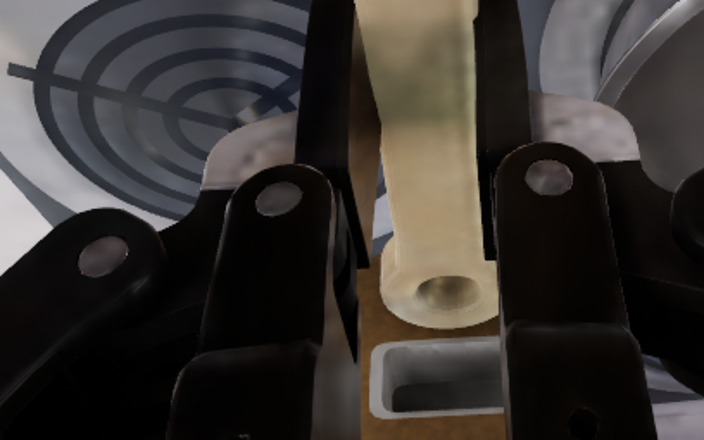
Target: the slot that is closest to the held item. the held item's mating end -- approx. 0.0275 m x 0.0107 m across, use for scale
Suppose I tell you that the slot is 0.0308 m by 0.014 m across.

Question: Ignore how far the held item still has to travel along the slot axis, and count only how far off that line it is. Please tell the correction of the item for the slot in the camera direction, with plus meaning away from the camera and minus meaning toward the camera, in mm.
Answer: -14.0 mm

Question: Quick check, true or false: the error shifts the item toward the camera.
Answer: False

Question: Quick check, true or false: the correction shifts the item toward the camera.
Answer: True

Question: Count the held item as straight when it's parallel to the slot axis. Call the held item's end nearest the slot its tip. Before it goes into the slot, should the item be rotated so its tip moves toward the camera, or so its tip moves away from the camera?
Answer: It should be rotated so its tip moves away from the camera.

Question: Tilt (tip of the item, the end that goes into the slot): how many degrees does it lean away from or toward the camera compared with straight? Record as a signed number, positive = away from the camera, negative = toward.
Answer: -3°
